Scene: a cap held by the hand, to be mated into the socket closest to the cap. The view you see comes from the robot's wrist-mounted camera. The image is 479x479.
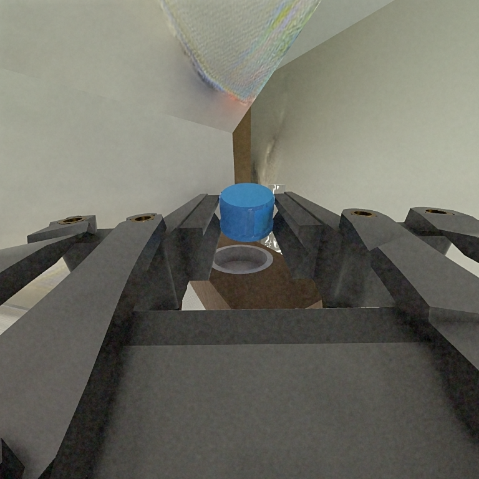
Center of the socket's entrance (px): (240, 256)
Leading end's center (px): (246, 224)
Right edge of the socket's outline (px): (267, 256)
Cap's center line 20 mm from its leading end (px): (246, 195)
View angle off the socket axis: 64°
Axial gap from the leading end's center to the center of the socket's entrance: 24.3 mm
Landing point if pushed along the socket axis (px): (246, 259)
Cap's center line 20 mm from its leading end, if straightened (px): (246, 191)
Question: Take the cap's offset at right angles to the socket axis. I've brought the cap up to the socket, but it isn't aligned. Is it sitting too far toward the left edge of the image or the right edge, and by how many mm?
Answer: The right edge, 4.2 mm
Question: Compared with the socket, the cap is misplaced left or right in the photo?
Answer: Right
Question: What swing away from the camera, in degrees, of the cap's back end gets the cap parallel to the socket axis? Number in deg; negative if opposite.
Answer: 21
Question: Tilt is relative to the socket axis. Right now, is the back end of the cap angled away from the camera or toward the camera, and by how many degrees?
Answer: Toward the camera, 21 degrees
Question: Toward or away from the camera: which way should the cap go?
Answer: Away from the camera
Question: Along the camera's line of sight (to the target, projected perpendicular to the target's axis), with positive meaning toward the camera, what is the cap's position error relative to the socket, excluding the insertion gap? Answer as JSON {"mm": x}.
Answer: {"mm": 4.1}
